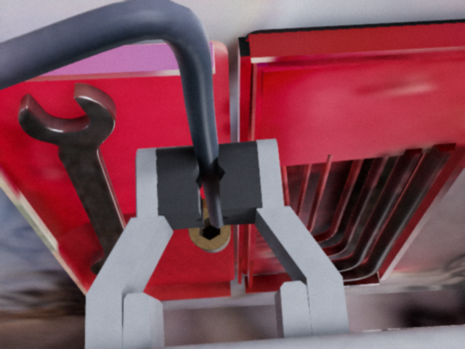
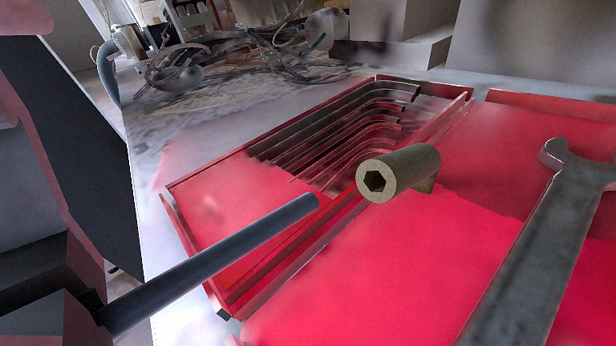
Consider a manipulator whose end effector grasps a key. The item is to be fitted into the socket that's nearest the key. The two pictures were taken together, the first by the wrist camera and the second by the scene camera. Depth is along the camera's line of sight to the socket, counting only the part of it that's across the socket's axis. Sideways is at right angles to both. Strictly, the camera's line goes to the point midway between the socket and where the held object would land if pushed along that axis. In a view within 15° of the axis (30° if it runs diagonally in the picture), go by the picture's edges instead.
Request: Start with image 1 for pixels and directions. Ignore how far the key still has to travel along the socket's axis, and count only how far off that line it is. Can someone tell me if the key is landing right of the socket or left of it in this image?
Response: It's landing right of it.
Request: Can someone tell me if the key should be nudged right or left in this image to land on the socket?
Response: It should be nudged left.
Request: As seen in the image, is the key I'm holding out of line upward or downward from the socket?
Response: upward
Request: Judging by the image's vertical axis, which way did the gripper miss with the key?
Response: Up
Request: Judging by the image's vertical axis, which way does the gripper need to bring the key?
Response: Down
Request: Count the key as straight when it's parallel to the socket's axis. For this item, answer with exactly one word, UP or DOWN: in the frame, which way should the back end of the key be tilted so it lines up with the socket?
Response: DOWN
